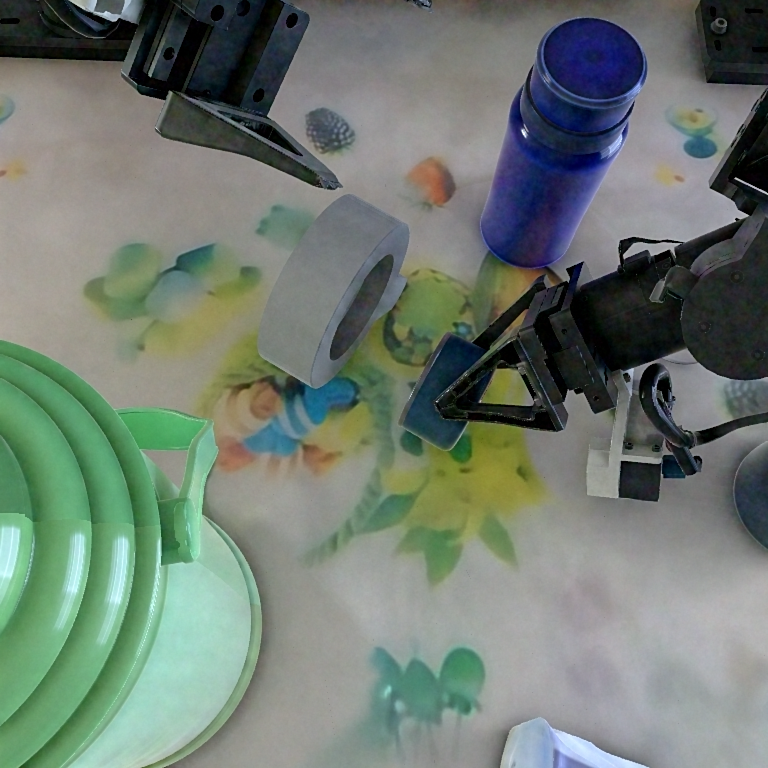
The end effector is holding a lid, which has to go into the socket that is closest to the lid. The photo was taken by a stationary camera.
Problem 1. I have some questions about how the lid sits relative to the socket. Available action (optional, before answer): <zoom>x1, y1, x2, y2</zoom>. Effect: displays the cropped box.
<zoom>230, 220, 490, 480</zoom>
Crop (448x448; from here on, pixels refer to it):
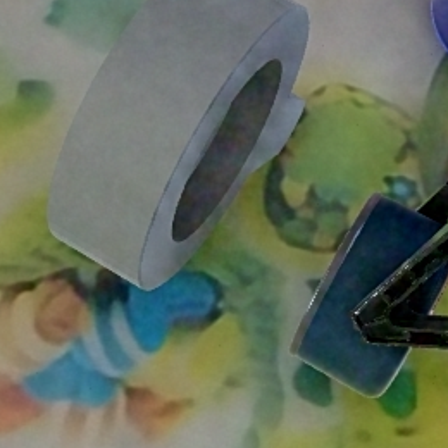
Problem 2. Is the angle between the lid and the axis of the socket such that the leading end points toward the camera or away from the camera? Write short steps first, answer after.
If it were straight, the lid would be seen about 84° from end-on
It's seen about 87° from end-on
Its tail end leans 87 - 84 = 3° away from the camera, so its leading end points toward the camera
Answer: toward
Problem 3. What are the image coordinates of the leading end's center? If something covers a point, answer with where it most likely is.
(331, 271)
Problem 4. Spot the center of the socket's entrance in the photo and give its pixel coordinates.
(227, 151)
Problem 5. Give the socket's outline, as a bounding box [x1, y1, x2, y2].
[171, 58, 282, 241]
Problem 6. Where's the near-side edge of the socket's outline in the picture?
(208, 138)
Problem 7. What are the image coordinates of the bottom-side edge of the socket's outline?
(175, 242)
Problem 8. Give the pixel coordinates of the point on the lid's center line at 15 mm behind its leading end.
(365, 290)
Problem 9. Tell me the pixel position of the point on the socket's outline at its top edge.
(280, 60)
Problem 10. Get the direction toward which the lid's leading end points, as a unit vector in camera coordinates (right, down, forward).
[-0.87, -0.48, 0.09]
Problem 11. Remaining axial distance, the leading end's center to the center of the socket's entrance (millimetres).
50.5 mm
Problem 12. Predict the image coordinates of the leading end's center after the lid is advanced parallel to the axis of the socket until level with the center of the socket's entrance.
(219, 206)
